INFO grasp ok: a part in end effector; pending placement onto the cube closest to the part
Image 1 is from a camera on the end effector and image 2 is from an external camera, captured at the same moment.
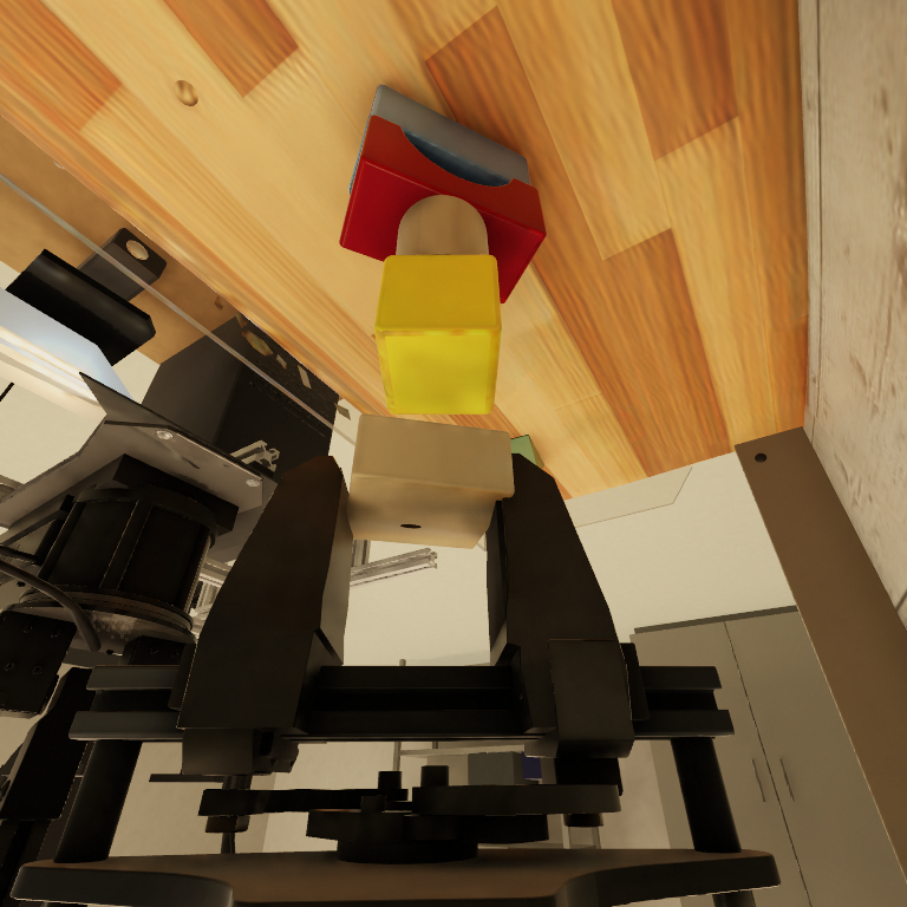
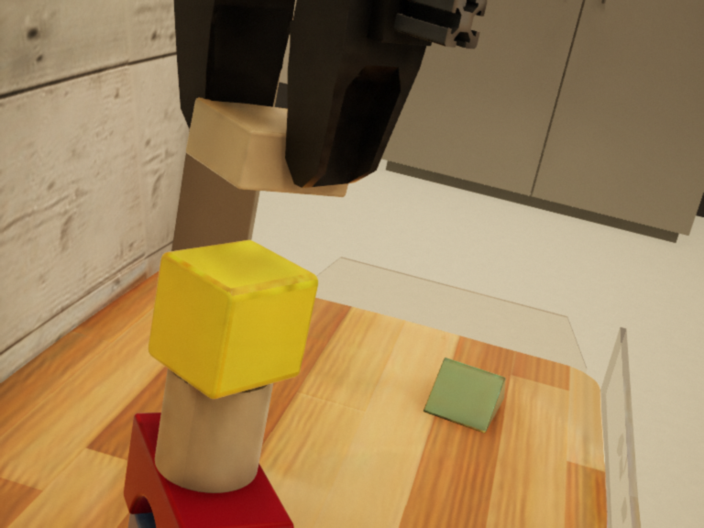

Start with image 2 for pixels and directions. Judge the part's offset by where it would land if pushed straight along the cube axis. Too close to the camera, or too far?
Too close.
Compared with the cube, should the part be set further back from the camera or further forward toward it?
Further back
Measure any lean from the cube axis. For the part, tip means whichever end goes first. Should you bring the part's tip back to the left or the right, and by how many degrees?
The right, 2.4°
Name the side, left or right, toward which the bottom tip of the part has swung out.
left
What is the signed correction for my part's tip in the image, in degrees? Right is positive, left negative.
2.4°
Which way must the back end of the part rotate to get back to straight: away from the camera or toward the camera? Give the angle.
Toward the camera, 3.4°
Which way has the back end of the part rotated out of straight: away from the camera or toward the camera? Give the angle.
Away from the camera, 3.4°
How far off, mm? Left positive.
-1.6 mm
